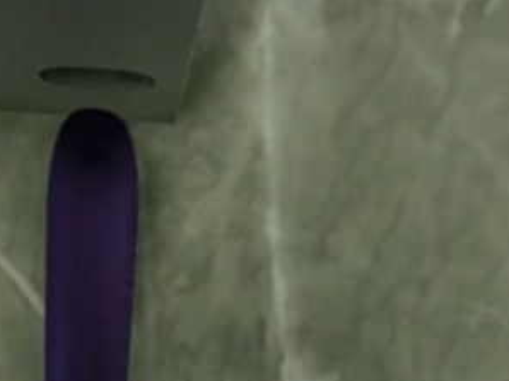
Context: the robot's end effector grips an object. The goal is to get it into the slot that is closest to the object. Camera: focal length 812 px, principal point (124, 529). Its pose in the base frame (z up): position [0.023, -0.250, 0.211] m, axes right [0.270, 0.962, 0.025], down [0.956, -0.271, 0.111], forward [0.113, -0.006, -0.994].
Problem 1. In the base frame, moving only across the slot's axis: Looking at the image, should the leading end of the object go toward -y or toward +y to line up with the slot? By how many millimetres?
-y, 0.1 mm

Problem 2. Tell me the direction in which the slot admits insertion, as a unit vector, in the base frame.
[-0.94, 0.33, 0.00]

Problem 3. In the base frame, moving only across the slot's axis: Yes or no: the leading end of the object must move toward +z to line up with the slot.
No

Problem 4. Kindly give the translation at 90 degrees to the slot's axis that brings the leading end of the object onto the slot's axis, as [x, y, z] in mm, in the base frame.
[0.0, -0.1, -4.5]

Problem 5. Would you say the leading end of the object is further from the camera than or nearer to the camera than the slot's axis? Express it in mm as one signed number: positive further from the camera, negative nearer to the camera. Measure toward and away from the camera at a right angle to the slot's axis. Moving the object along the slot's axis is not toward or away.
-4.5

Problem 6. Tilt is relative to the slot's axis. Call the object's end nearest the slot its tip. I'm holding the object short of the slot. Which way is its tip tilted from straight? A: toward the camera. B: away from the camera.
B
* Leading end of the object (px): (95, 110)
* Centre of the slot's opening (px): (97, 79)
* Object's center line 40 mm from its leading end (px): (86, 321)
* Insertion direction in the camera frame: [0.06, -0.99, -0.11]
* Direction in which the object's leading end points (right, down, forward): [0.04, -1.00, 0.03]
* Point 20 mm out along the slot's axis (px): (91, 187)
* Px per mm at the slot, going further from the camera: 2.3
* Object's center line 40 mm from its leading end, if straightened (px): (83, 327)
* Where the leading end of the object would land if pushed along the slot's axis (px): (97, 68)
